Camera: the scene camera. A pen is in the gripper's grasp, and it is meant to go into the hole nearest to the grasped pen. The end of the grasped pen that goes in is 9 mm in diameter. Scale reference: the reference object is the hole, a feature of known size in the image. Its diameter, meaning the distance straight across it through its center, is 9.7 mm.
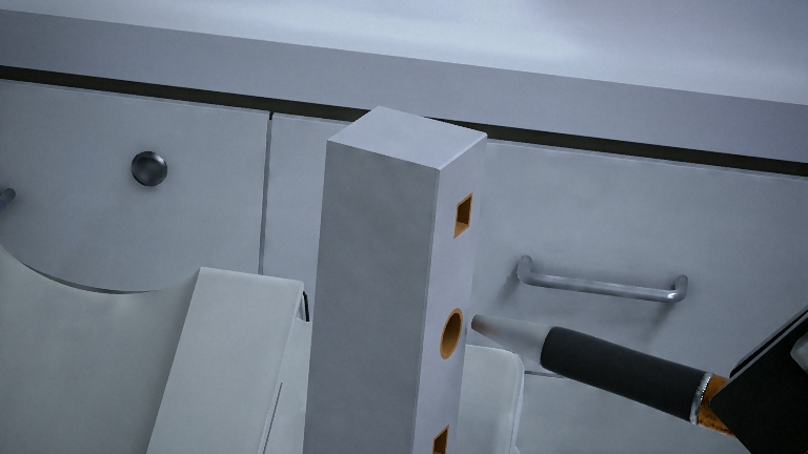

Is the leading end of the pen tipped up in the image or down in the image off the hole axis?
Up

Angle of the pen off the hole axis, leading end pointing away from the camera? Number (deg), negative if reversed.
-3.6
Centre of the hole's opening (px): (451, 333)
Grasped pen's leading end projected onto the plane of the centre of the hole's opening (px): (468, 319)
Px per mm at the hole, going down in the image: 4.5
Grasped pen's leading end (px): (474, 321)
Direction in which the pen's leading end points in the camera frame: [-0.90, -0.30, 0.31]

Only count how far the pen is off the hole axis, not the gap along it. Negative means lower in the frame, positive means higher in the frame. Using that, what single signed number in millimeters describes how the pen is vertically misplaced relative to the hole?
+4.0 mm

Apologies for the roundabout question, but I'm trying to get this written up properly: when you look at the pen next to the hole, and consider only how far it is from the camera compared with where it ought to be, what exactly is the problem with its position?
It's too far from the camera

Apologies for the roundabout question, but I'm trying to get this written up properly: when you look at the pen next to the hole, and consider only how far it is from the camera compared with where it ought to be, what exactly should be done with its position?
Move it closer to the camera
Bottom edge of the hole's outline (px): (445, 354)
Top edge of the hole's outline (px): (457, 312)
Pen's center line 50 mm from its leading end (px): (681, 391)
